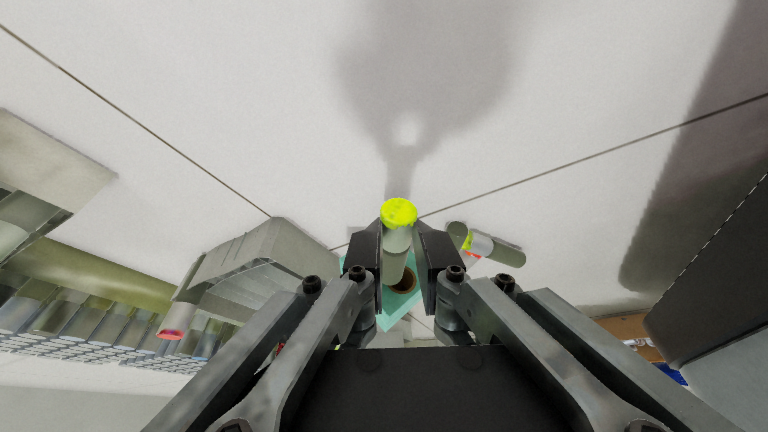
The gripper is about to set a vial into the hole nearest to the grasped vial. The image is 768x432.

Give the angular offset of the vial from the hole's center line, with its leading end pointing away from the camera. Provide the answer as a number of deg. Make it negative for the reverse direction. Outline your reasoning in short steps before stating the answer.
If it were straight, the vial would be seen about 28° from end-on
It's seen about 24° from end-on
Its tail end leans 28 - 24 = 4° nearer to the camera, so its leading end points further from the camera
=> +4
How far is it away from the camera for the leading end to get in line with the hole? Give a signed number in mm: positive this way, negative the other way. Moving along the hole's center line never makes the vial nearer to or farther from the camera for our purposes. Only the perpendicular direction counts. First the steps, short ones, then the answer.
Leading end at [389, 273], hole at [401, 278]
Gap along the axis ≈ 10.2 mm
Pushed straight in, it lands at [388, 280]
Its miss has a component of 4.3 px nearer to the camera
Scale that way ≈ 1.14 px/mm
Offset = 4.3 / 1.14 = 3.8 mm
=> +3.8
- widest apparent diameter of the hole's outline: 26 px
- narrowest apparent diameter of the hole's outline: 23 px
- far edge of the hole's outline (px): [403, 267]
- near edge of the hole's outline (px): [398, 290]
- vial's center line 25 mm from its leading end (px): [391, 258]
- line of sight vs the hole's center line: 28°
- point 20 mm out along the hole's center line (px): [404, 266]
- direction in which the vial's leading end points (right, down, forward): [-0.04, 0.61, 0.79]
